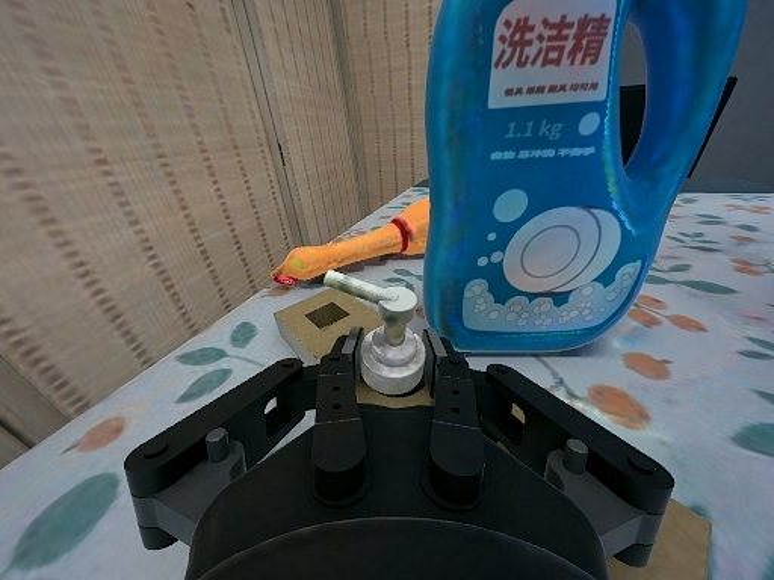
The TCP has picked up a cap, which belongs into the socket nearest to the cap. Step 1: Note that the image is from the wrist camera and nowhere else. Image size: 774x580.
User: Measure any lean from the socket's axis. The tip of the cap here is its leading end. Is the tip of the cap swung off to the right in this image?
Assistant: No.
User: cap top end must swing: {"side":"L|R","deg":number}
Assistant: {"side":"L","deg":6}
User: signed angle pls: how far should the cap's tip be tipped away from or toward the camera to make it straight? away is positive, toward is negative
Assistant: -8°
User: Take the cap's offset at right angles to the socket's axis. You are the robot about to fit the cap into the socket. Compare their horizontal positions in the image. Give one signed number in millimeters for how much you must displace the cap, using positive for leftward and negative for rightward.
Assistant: -3 mm
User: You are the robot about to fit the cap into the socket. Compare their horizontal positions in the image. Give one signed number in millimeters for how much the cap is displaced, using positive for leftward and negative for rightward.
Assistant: +3 mm
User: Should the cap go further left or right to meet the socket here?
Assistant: right
